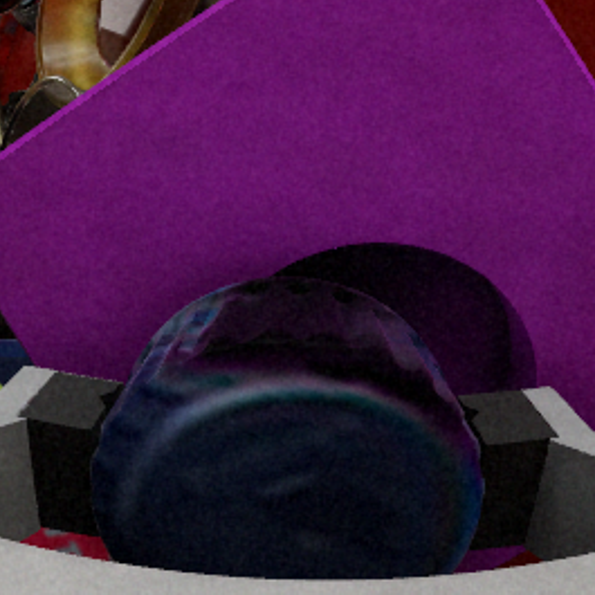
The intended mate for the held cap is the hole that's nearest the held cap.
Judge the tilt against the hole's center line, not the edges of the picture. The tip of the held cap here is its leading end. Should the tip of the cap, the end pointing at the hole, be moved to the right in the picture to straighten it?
Yes

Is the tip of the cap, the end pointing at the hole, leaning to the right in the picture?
No

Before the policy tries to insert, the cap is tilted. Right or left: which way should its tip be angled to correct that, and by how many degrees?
Right, 5 degrees

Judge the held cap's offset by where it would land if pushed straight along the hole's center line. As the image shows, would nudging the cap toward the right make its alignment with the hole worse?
No

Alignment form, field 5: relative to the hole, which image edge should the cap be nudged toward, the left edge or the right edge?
Right edge

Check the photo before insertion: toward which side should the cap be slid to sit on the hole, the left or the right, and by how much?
The right, 13 mm

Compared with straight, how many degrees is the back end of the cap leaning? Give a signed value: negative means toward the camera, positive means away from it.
-4°

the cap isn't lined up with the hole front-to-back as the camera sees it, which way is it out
back, away from the camera

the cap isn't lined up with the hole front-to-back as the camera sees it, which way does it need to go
forward, toward the camera
